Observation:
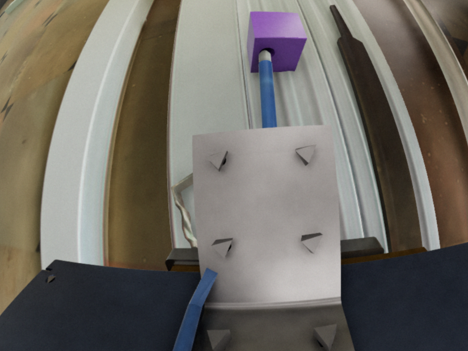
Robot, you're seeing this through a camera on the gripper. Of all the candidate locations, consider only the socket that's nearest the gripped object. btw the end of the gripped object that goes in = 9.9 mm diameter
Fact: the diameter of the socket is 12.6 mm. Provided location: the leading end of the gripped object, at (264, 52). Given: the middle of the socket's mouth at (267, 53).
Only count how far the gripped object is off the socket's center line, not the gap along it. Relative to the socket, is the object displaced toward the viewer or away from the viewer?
Toward the viewer
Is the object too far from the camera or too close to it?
Too close to the camera, by 5 mm.
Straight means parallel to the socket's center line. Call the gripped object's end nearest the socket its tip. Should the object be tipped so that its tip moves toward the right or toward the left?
Its tip should move toward the left.
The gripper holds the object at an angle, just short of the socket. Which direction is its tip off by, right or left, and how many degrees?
Right, 5 degrees
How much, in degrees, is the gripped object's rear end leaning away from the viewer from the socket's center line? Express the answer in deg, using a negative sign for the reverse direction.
3
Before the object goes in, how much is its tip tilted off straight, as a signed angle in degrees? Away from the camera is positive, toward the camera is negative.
-3°
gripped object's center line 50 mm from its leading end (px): (268, 108)
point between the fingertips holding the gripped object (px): (274, 195)
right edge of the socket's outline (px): (275, 51)
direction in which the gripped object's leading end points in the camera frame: [-0.06, -0.99, 0.11]
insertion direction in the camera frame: [-0.15, -0.97, 0.17]
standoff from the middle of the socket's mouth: 3 mm
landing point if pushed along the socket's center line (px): (264, 49)
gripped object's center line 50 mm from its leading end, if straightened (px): (274, 105)
